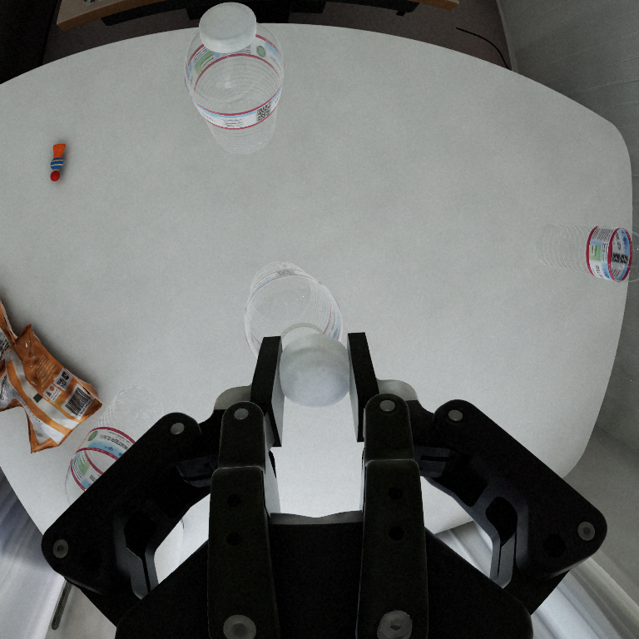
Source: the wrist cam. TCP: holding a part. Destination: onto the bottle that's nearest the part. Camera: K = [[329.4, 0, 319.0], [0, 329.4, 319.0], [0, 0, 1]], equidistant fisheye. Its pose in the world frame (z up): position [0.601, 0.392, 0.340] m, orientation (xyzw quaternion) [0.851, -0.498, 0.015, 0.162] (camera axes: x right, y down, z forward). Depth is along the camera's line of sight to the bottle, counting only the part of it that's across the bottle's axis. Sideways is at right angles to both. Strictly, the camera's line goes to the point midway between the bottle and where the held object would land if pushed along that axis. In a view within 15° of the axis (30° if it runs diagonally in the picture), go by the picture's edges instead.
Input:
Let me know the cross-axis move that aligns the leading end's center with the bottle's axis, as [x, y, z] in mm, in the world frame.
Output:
[-6.1, -4.2, 0.0]
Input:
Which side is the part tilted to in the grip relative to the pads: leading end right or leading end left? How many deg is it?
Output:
right, 1°
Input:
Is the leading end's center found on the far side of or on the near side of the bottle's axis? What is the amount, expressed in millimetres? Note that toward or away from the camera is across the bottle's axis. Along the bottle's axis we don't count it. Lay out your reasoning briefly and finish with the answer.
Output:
Leading end at (315, 365), bottle at (305, 356)
Gap along the axis ≈ 28.5 mm
Pushed straight on, it lands at (304, 342)
Its miss has a component of 13.7 px to the near side
Scale that way ≈ 1.93 px/mm
Offset = 13.7 / 1.93 = 7.1 mm
Answer: near side, 7.1 mm
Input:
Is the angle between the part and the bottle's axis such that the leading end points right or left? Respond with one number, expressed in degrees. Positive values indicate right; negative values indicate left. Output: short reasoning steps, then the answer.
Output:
Leading end at (315, 365)
10 mm back along its center line: (315, 378)
If it were straight, that would be at (320, 376)
The difference has a component of 5.5 px left
At about 2.72 px/mm, that's 5.5 / 2.72 = 2.0 mm
Its tail end leans asin(2.0 / 10) = 12° that way, so its leading end points right
Answer: 12
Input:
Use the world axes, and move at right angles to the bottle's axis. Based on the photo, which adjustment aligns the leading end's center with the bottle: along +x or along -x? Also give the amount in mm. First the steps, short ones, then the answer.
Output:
Move right ≈ -2.2 mm, along [0.78, -0.62, 0.00]
Move to the far side ≈ 7.1 mm, along [-0.62, -0.78, 0.00]
x: -2.2 × 0.78 + 7.1 × -0.62 = -6.1 mm
Answer: -x, 6.1 mm
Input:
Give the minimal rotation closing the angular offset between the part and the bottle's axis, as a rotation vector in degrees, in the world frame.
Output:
[6, 10, 0]
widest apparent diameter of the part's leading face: 72 px
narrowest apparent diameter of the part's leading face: 62 px
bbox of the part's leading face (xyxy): [279, 332, 351, 395]
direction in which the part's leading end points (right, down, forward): [-0.01, -0.36, 0.93]
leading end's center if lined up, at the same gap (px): (316, 382)
